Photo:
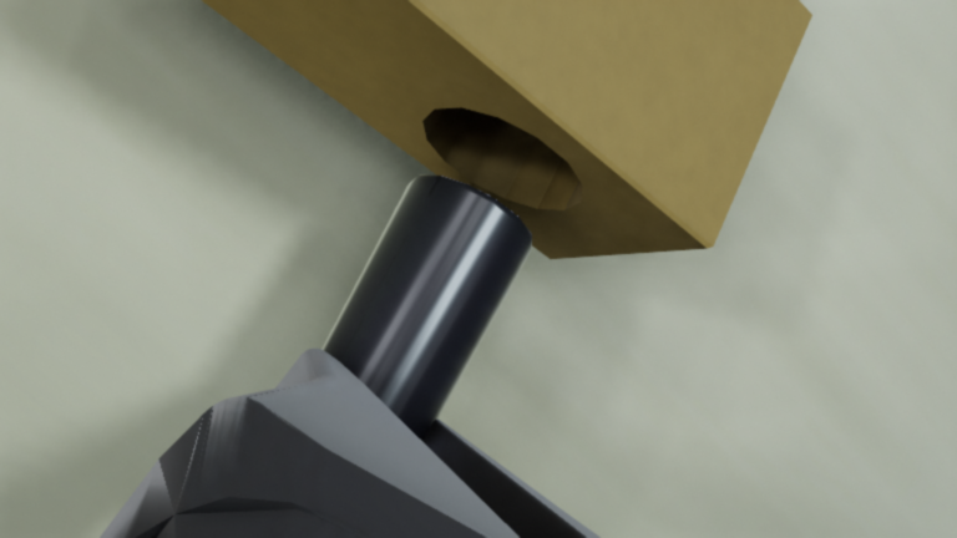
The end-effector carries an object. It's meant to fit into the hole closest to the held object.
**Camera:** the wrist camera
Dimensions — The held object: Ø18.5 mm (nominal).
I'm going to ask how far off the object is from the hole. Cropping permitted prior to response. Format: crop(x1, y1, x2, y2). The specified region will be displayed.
crop(280, 80, 670, 470)
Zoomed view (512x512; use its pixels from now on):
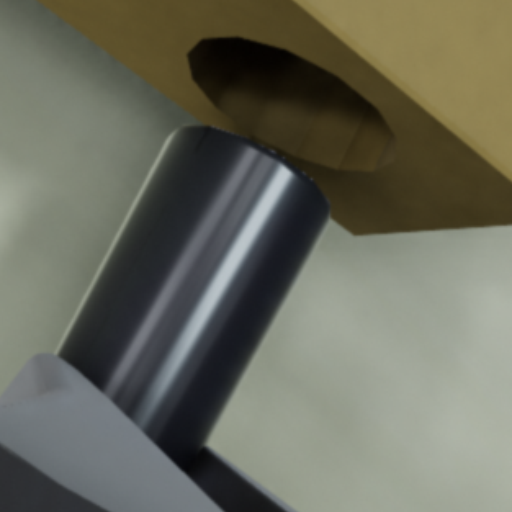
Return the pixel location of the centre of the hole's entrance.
(290, 107)
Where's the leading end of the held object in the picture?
(252, 174)
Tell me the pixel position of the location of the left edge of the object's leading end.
(171, 131)
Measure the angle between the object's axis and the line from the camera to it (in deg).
71
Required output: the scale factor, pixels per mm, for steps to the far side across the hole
4.0
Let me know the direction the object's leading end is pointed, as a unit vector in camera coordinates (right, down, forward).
[0.45, -0.85, 0.28]
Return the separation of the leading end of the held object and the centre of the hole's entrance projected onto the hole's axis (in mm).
6.0
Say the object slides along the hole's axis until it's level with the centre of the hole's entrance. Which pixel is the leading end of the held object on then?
(277, 126)
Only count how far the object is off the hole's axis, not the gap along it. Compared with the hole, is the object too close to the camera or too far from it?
Too far
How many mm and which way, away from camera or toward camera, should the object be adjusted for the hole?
5.8 mm toward the camera.
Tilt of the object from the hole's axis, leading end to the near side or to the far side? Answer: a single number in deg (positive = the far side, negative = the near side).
0
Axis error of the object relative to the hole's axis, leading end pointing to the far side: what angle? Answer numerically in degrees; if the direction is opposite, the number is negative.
0
